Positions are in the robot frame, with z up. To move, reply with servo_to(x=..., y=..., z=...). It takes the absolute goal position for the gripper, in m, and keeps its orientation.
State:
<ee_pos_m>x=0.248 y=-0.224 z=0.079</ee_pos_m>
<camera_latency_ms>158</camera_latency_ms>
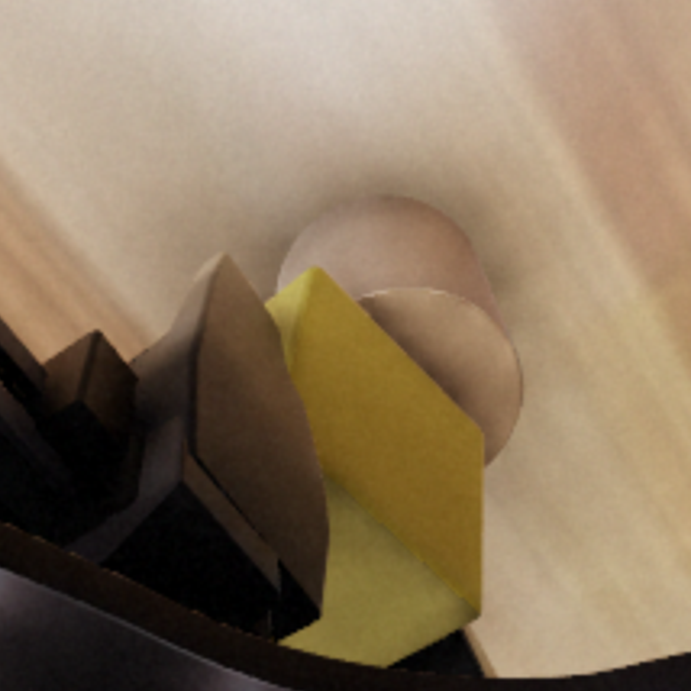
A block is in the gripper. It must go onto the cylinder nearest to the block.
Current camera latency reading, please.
158 ms
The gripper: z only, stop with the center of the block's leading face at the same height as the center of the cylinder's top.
servo_to(x=0.248, y=-0.224, z=0.075)
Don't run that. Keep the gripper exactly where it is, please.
servo_to(x=0.248, y=-0.224, z=0.079)
